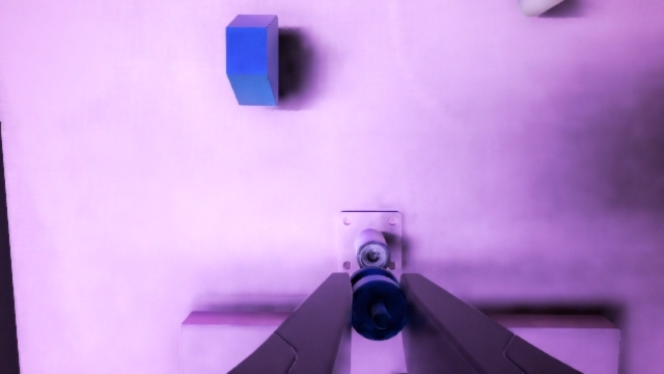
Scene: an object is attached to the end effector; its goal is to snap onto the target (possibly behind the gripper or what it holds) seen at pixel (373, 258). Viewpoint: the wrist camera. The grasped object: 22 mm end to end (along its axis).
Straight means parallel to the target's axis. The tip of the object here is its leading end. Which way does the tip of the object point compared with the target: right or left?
Left
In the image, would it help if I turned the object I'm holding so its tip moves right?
Yes
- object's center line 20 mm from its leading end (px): (381, 318)
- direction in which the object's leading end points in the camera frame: [0.00, -0.01, 1.00]
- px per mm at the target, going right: 4.1
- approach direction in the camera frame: [0.02, -0.12, 0.99]
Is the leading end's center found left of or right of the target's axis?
left
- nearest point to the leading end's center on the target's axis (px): (374, 260)
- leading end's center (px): (372, 294)
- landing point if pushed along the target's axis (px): (371, 290)
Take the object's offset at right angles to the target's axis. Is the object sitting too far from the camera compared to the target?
Yes
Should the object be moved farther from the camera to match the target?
No
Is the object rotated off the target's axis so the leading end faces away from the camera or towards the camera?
away
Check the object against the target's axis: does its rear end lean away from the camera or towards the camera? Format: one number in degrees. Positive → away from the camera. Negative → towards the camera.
-6
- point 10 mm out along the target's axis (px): (377, 270)
